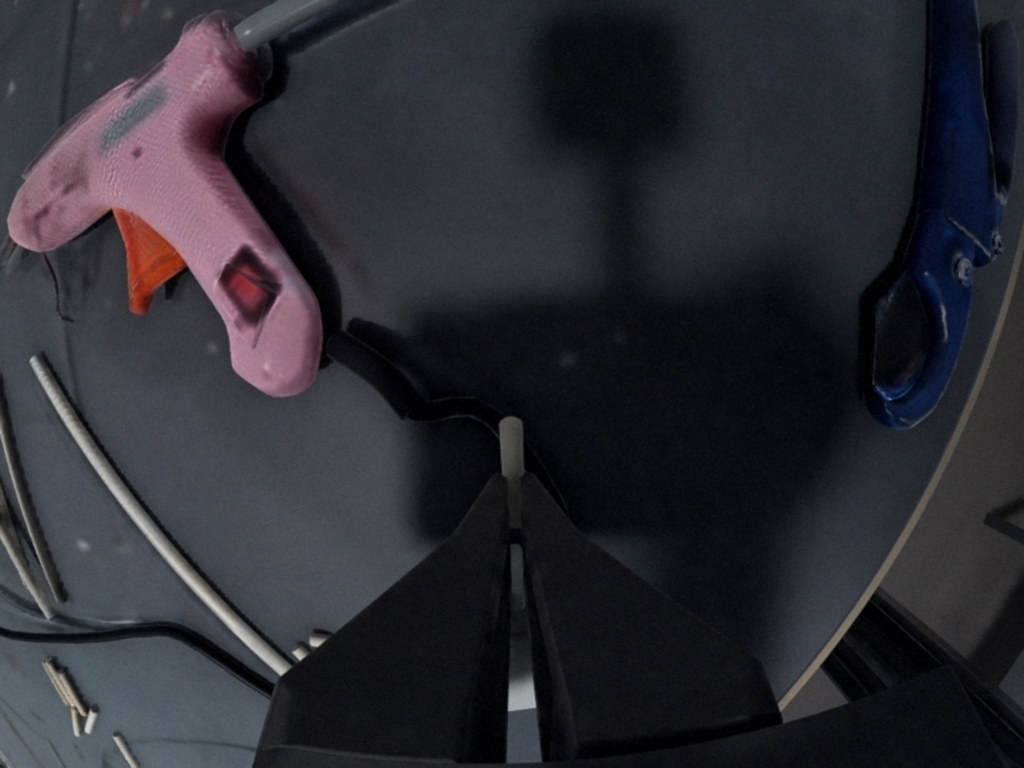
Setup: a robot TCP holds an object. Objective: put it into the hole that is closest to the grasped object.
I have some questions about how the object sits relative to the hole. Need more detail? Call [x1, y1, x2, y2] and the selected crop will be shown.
[340, 370, 620, 650]
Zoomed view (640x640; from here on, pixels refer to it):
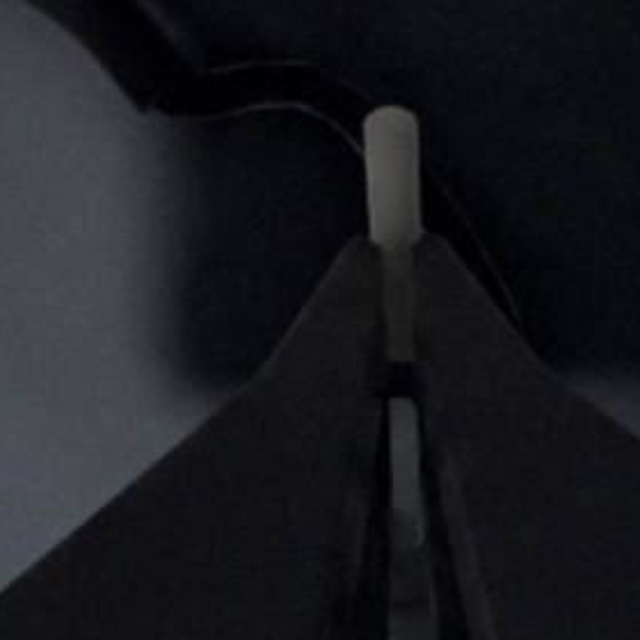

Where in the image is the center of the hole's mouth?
(382, 529)

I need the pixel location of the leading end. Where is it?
(400, 350)

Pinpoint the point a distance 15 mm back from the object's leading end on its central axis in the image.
(395, 234)

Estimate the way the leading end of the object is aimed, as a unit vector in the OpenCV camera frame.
[0.04, 0.88, 0.47]

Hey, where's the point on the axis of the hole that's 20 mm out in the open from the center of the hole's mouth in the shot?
(401, 361)

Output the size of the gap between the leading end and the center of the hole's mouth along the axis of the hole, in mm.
19.5 mm

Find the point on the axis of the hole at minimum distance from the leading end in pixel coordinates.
(401, 365)

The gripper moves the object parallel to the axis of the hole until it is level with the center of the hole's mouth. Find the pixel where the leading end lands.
(382, 511)

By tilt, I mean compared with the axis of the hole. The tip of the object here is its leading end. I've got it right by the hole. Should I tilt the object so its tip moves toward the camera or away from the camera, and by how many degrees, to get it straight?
Tip toward the camera, 20°

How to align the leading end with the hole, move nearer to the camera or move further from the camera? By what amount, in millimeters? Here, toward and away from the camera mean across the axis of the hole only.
Nearer, 3.6 mm

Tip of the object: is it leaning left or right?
Right.
